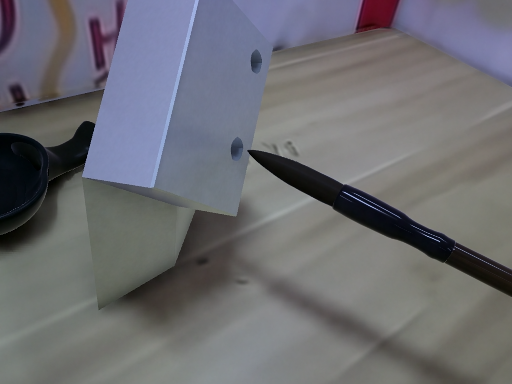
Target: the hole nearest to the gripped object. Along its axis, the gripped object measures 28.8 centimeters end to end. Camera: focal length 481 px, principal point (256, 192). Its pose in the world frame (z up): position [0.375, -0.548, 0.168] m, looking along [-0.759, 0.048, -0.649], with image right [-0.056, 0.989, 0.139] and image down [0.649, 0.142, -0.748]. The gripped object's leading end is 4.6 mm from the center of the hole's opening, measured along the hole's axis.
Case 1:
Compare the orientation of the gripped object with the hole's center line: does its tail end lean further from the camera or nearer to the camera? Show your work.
If it were straight, the gripped object would be seen about 61° from end-on
It's seen about 74° from end-on
Its tail end leans 74 - 61 = 13° further from the camera, so its leading end points nearer to the camera
=> further
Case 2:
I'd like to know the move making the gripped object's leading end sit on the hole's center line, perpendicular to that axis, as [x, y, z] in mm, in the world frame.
[-0.4, 0.2, -0.2]
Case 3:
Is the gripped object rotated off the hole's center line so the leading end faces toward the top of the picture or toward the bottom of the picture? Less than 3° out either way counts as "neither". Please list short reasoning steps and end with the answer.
Leading end at (247, 150)
50 mm back along its center line: (379, 216)
If it were straight, that would be at (391, 164)
The difference has a component of 54.8 px toward the bottom of the picture
At about 3.19 px/mm, that's 54.8 / 3.19 = 17.2 mm
Its tail end leans asin(17.2 / 50) = 20° that way, so its leading end points toward the top of the picture
=> up
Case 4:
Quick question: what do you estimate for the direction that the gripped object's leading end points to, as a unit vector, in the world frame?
[-0.42, -0.91, 0.07]
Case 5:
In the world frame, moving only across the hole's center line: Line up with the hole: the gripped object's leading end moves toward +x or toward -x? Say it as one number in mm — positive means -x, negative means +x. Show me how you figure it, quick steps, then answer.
Move toward the bottom of the picture ≈ -0.1 mm, along [0.58, 0.05, -0.81]
Move further from the camera ≈ 0.5 mm, along [-0.71, 0.51, -0.49]
x: -0.1 × 0.58 + 0.5 × -0.71 = -0.4 mm
=> +0.4
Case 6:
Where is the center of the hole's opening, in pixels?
(236, 149)
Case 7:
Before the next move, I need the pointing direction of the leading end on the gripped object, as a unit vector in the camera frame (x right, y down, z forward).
[-0.86, -0.45, 0.23]
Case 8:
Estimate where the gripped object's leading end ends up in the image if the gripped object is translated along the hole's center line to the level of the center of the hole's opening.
(236, 149)
